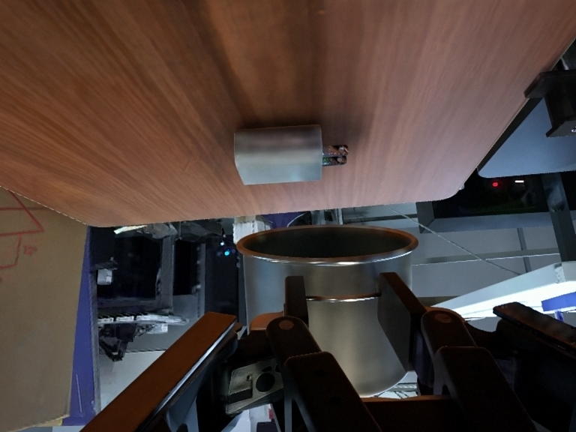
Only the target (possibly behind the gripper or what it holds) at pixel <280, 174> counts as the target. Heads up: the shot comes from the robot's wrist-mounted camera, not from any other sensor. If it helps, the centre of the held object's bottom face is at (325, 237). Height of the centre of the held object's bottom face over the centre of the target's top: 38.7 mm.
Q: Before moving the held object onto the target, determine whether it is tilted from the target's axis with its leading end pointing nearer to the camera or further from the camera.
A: nearer

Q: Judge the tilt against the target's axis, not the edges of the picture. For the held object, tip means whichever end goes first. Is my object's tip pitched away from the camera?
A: No.

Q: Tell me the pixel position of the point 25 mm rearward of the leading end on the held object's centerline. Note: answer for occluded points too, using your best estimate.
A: (326, 282)

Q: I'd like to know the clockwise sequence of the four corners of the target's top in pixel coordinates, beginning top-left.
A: (234, 166), (323, 161), (321, 181), (243, 186)

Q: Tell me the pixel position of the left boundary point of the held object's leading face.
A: (234, 240)

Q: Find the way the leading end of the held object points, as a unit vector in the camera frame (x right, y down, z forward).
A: [-0.04, -0.99, -0.13]

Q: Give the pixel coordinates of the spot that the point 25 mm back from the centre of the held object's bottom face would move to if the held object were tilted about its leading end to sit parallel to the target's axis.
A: (328, 283)
